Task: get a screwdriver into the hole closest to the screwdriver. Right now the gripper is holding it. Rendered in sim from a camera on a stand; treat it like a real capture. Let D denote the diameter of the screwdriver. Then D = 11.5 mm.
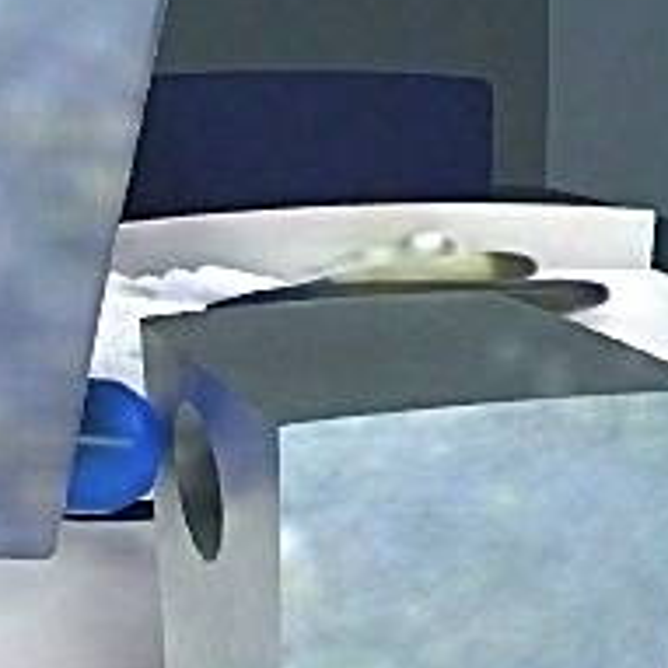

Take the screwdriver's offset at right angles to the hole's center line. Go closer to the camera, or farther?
Closer.

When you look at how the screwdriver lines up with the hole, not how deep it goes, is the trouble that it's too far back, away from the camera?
Yes

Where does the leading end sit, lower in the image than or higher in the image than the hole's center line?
higher

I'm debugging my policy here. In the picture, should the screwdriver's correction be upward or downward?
Downward

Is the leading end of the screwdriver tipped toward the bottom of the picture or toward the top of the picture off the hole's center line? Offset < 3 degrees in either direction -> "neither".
down

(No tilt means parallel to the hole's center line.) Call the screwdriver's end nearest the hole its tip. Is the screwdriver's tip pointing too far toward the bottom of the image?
Yes

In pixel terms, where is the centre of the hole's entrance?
[196, 482]

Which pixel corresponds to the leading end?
[147, 449]

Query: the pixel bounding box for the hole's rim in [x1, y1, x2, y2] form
[173, 401, 223, 562]

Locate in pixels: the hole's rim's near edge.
[219, 481]

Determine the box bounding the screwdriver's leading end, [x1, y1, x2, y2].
[131, 393, 164, 505]

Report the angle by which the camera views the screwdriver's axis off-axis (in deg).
74

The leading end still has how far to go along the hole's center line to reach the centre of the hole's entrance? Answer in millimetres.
1.3 mm

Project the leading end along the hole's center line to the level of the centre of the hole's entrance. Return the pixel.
[162, 447]

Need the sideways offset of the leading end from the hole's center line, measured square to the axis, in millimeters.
9.9

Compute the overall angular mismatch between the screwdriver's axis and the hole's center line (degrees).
13
